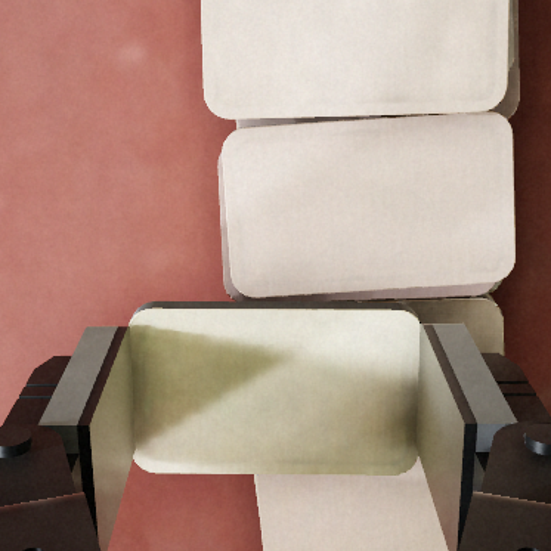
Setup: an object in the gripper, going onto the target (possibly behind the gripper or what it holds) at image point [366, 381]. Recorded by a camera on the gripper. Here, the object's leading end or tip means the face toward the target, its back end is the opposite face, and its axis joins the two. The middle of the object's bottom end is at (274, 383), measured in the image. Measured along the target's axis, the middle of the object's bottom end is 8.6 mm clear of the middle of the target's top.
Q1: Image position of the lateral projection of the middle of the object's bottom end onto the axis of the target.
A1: (372, 396)
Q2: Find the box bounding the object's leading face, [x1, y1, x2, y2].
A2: [130, 300, 420, 463]
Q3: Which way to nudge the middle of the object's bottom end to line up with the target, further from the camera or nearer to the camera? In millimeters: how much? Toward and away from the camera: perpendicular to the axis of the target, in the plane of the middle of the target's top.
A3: further, 5.1 mm
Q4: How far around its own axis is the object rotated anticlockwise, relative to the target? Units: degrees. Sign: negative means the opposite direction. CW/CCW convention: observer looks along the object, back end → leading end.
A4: -3
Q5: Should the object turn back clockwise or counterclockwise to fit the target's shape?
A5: counterclockwise
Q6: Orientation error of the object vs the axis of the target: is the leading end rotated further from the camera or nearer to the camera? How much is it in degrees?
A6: nearer, 4°
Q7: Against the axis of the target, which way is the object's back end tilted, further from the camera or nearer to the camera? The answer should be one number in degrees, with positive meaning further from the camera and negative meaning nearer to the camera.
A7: 4
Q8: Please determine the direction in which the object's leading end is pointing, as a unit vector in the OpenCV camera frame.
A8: [0.03, -0.23, 0.97]
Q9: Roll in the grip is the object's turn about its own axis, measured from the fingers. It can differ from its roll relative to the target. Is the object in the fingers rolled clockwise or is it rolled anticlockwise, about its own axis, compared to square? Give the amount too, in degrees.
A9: clockwise, 1°
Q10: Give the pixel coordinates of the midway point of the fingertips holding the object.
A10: (274, 390)
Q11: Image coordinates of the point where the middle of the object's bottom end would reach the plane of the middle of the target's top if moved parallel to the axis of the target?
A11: (274, 369)
